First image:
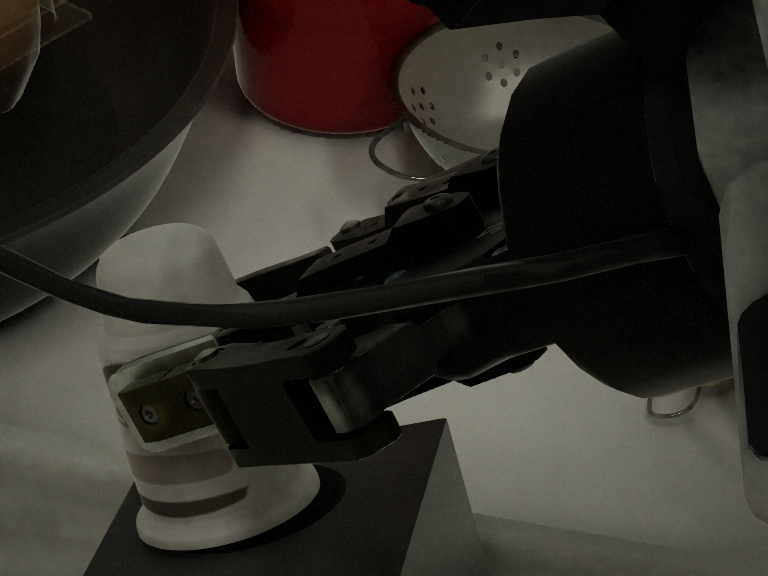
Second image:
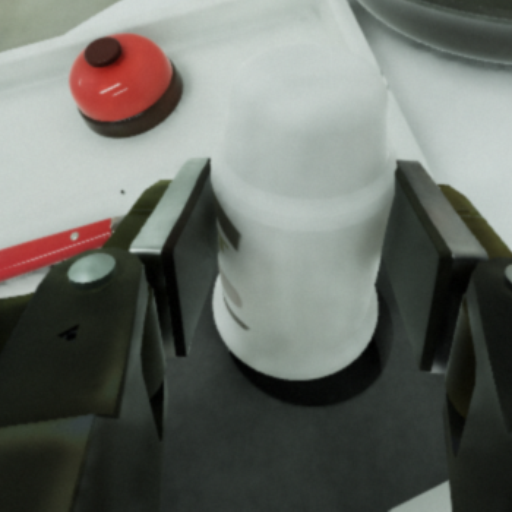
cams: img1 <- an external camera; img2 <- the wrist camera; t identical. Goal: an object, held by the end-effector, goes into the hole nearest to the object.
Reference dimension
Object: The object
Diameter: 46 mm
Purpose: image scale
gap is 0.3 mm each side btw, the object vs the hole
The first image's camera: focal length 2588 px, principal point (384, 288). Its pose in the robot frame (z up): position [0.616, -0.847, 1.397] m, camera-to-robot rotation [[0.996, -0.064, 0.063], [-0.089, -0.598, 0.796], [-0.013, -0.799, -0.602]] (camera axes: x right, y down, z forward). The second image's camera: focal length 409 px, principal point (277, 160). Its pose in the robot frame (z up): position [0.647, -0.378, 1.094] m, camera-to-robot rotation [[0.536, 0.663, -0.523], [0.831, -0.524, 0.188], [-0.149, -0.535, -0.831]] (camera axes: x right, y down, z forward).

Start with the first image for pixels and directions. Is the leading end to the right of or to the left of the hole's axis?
Left
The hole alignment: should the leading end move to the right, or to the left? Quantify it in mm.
Right, 5.7 mm
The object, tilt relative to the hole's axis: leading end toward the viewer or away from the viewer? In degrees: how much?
0°
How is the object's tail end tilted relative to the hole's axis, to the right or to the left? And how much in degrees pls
0°
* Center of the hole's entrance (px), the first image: (254, 508)
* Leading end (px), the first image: (228, 505)
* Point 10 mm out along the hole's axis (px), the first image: (243, 471)
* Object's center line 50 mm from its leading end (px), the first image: (173, 318)
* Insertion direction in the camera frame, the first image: [0.25, 0.91, 0.32]
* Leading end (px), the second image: (294, 296)
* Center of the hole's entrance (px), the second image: (307, 316)
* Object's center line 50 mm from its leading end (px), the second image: (303, 154)
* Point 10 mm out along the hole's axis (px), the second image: (309, 294)
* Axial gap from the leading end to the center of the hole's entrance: 2.6 mm
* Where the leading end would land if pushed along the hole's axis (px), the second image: (294, 302)
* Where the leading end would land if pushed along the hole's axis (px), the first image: (231, 514)
